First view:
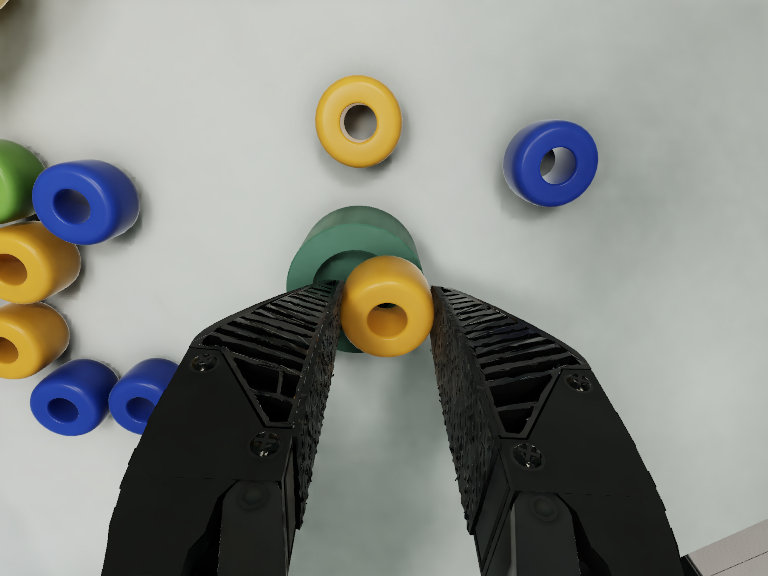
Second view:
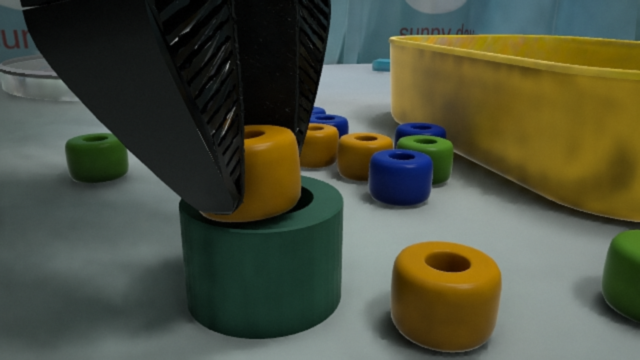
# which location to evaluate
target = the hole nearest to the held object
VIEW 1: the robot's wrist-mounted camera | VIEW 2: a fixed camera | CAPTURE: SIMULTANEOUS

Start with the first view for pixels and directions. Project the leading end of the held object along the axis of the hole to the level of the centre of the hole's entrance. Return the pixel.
(386, 290)
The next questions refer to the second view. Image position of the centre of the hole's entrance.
(262, 197)
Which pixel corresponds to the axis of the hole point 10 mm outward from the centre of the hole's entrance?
(261, 163)
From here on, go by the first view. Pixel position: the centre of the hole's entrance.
(355, 292)
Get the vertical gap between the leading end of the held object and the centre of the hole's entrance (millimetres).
1.3 mm
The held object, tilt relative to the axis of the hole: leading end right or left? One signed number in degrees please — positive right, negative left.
0
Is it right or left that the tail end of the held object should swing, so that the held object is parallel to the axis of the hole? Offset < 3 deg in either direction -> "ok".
ok
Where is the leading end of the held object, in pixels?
(386, 291)
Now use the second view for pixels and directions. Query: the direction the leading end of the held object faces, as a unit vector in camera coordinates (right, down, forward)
[0.07, 0.95, 0.30]
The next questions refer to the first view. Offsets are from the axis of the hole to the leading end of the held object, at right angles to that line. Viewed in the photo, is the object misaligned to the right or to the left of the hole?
Right
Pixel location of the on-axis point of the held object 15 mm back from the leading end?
(387, 314)
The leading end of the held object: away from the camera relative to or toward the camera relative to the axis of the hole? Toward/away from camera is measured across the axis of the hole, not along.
Toward
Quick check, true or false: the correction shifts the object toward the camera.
False
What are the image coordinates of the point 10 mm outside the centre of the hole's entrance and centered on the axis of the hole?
(354, 304)
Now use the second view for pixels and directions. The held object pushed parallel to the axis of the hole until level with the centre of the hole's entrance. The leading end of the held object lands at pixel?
(250, 209)
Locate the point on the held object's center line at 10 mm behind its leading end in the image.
(245, 169)
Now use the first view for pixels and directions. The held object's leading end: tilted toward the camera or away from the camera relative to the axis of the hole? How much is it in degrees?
Toward, 5 deg
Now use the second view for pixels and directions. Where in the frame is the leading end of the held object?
(250, 205)
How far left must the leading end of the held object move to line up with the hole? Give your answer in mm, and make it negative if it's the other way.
-3.5
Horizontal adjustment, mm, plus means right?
3.5 mm
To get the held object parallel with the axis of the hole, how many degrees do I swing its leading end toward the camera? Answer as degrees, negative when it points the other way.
-2
